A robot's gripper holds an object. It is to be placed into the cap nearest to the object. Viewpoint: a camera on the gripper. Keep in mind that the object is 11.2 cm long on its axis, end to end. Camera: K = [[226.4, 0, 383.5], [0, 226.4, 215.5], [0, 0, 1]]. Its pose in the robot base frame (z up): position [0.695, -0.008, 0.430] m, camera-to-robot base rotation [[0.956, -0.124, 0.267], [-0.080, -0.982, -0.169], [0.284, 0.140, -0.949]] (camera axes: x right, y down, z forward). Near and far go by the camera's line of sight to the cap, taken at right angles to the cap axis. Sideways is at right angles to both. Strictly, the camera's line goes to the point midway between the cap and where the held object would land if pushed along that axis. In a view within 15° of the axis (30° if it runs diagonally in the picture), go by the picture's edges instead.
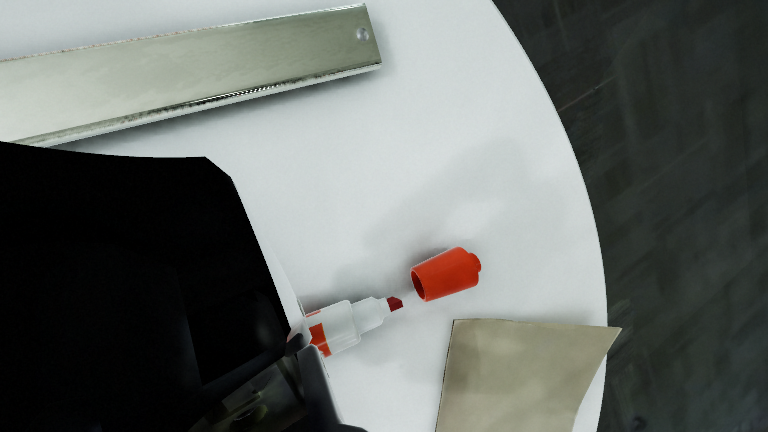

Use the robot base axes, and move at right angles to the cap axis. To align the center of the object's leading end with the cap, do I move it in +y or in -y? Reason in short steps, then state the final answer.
Move down in the image ≈ -3.5 mm, along [0.14, -0.83, 0.54]
Move away from the camera ≈ -2.1 mm, along [0.09, -0.54, -0.84]
y: -3.5 × -0.83 + -2.1 × -0.54 = 4.0 mm
So: +y
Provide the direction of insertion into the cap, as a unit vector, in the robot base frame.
[0.99, 0.17, 0.00]
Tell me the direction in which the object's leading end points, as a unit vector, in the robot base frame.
[0.98, 0.18, 0.01]
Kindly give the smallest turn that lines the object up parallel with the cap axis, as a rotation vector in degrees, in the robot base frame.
[0, 0, 0]
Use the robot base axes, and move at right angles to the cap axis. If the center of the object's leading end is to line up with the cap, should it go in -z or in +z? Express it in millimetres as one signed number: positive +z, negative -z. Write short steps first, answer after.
Move down in the image ≈ -3.5 mm, along [0.14, -0.83, 0.54]
Move away from the camera ≈ -2.1 mm, along [0.09, -0.54, -0.84]
z: -3.5 × 0.54 + -2.1 × -0.84 = -0.1 mm
So: -0.1
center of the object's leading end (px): (401, 301)
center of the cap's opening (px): (417, 284)
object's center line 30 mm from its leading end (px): (329, 331)
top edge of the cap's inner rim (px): (411, 271)
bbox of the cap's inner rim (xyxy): [411, 270, 424, 299]
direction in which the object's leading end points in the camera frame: [0.93, -0.30, 0.23]
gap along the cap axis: 8.6 mm
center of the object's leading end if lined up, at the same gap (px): (398, 292)
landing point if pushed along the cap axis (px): (419, 293)
